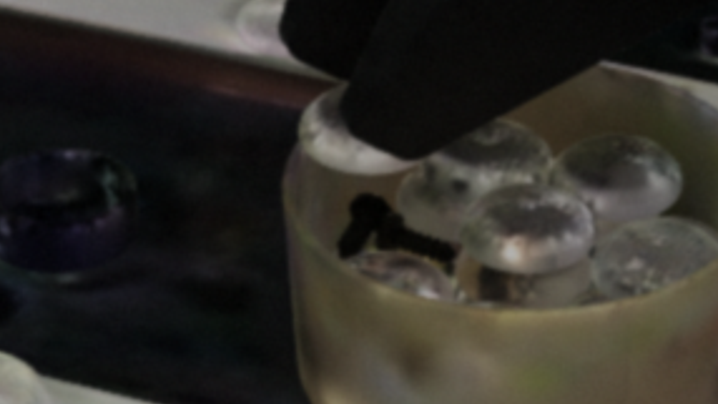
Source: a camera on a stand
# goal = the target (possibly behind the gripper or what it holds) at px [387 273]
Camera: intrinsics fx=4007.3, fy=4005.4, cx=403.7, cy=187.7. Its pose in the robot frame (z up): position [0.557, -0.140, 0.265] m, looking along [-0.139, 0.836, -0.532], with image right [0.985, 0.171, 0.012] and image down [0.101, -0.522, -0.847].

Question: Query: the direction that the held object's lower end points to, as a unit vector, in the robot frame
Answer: [0.00, 0.01, -1.00]
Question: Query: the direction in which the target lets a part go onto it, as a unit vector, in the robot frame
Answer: [0.00, 0.00, -1.00]
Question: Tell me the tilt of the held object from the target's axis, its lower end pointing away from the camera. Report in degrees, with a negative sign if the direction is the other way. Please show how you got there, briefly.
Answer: Lower end at (369, 137)
10 mm back along its center line: (369, 59)
If it were straight, that would be at (370, 59)
The difference has a component of 0.6 px toward the camera
At about 4.63 px/mm, that's 0.6 / 4.63 = 0.1 mm
Its tail end leans asin(0.1 / 10) = 1° that way, so its lower end points away from the camera
Final answer: +1
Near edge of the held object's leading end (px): (369, 175)
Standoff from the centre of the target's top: 17.9 mm
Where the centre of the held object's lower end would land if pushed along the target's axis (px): (368, 272)
